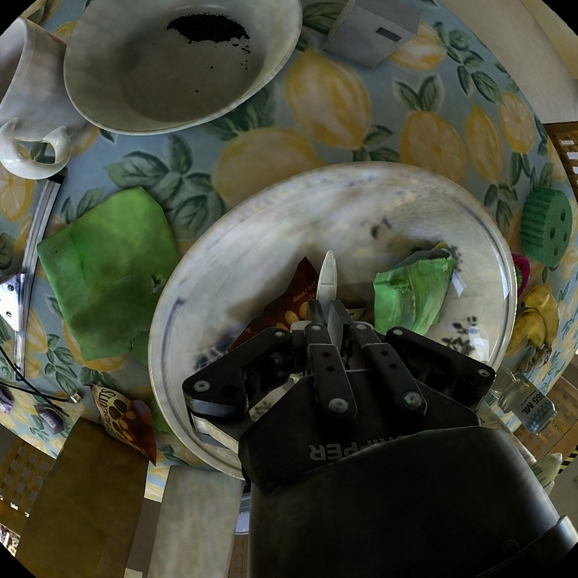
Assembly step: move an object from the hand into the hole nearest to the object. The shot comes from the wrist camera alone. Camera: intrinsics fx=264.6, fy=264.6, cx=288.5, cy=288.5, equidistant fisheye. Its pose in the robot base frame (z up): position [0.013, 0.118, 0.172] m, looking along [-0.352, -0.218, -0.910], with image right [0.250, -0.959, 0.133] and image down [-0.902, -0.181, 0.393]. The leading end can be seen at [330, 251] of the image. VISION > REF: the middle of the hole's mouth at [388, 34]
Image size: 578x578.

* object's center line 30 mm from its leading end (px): [325, 297]
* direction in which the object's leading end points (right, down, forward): [0.05, -0.93, -0.36]
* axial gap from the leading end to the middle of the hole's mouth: 152.3 mm
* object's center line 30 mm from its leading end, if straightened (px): [316, 295]
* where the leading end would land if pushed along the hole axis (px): [389, 35]
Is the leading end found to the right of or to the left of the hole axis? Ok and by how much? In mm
right, 0.4 mm
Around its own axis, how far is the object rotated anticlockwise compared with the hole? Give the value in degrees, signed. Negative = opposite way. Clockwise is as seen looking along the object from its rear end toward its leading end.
5.6
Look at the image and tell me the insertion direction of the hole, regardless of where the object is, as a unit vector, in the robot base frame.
[1.00, 0.00, 0.00]
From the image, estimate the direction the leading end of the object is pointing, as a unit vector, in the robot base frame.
[0.98, 0.20, -0.03]
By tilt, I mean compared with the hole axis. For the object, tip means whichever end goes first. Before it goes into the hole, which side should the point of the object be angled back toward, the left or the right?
It should be angled back toward the right.
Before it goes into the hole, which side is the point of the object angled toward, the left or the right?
It's angled toward the left.
